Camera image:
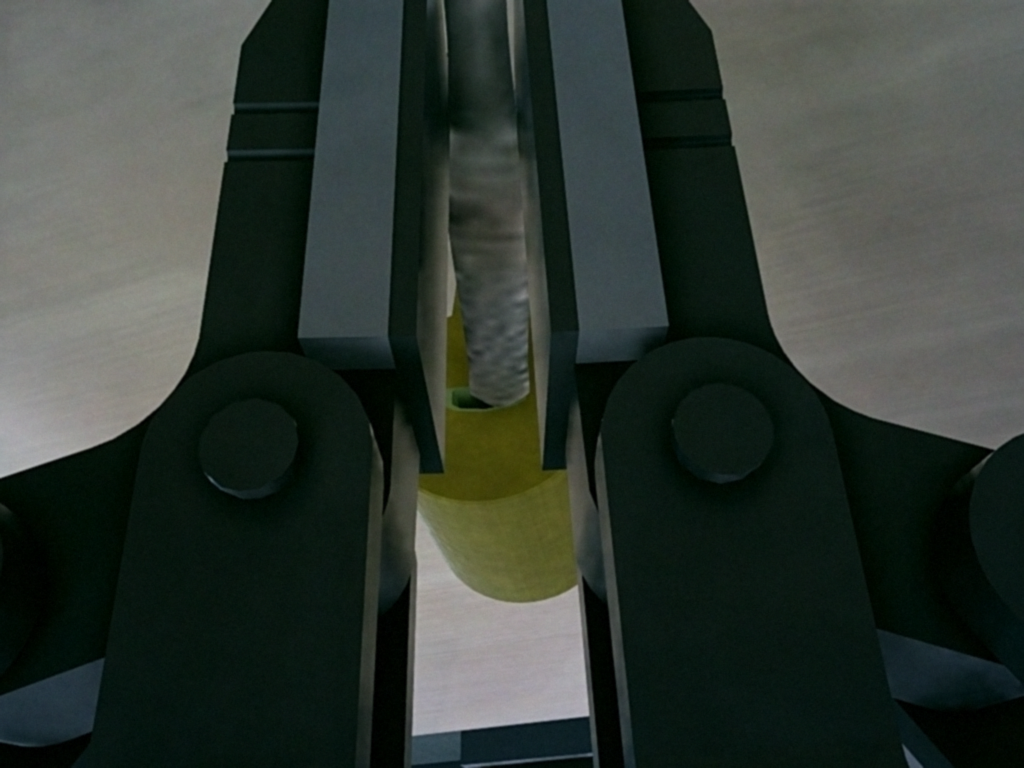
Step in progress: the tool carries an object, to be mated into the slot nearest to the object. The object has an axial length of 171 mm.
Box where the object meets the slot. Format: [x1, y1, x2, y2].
[370, 210, 640, 480]
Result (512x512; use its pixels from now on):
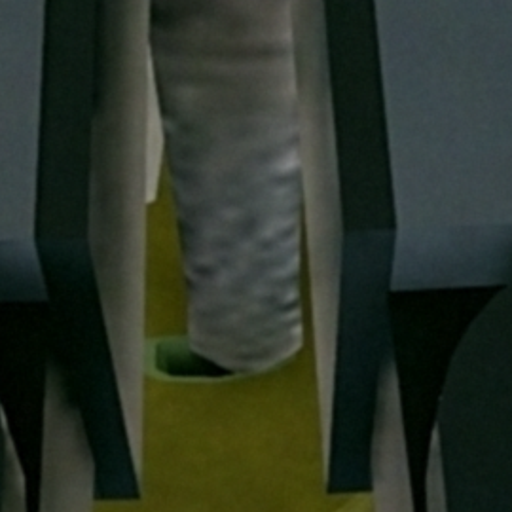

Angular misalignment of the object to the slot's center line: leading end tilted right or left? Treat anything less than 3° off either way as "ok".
left

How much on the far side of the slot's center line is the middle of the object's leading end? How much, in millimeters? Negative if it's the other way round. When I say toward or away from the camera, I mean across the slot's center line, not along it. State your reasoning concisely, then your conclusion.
Leading end at (247, 364), slot at (217, 356)
Gap along the axis ≈ 2.3 mm
Pushed straight in, it lands at (251, 377)
Its miss has a component of 29.7 px closer to the camera
Scale that way ≈ 9.44 px/mm
Offset = 29.7 / 9.44 = 3.1 mm
Answer: -3.1

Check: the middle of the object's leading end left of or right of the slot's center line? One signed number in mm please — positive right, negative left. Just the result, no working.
2.3

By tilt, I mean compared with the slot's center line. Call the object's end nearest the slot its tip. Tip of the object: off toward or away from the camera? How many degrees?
Away, 13°

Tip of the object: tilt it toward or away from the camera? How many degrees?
Toward, 13°

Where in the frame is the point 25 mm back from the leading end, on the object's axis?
(241, 250)

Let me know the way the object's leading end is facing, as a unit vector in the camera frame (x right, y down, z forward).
[0.01, 0.36, 0.93]

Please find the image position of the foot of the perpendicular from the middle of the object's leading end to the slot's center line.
(213, 343)

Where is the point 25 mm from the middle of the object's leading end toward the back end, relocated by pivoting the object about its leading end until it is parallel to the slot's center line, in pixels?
(194, 199)
